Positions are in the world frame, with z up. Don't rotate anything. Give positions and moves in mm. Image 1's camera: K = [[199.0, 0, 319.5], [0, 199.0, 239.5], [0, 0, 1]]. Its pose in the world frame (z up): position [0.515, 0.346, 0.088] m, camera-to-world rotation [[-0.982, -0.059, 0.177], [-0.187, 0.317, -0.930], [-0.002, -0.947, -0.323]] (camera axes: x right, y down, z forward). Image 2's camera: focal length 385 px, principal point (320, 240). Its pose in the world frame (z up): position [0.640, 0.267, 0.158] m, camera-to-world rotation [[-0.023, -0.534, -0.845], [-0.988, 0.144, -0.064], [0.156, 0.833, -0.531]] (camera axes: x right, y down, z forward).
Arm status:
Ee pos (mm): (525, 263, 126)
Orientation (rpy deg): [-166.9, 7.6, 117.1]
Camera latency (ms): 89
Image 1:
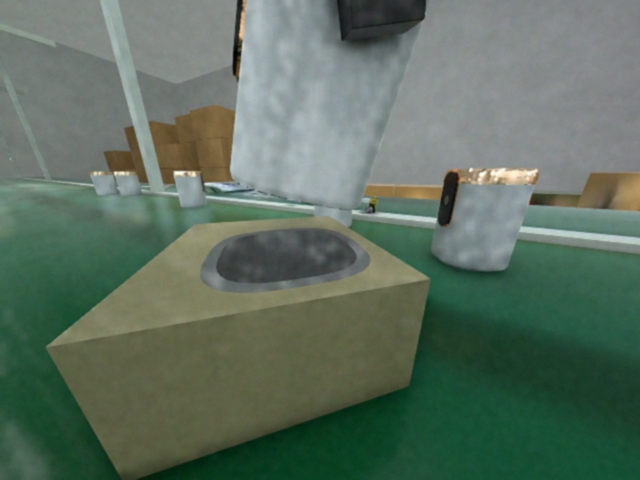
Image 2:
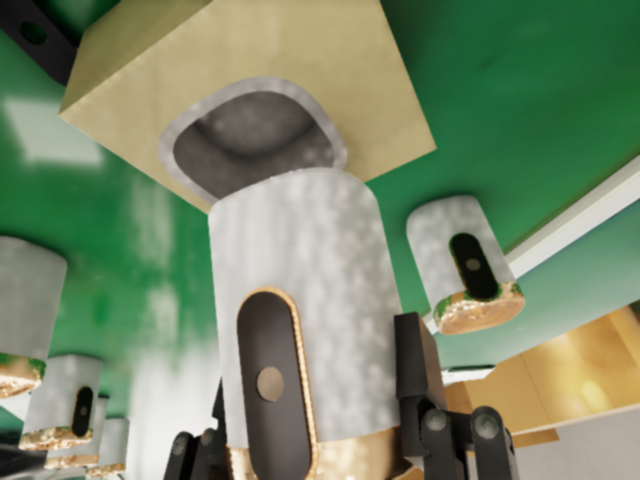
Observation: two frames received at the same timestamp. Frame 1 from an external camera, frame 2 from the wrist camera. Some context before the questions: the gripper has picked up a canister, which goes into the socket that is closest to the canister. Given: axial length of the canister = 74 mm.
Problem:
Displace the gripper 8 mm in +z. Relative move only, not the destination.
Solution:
(0, 0, 8)
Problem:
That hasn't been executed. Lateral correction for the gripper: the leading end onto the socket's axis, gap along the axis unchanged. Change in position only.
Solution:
(1, 11, 0)
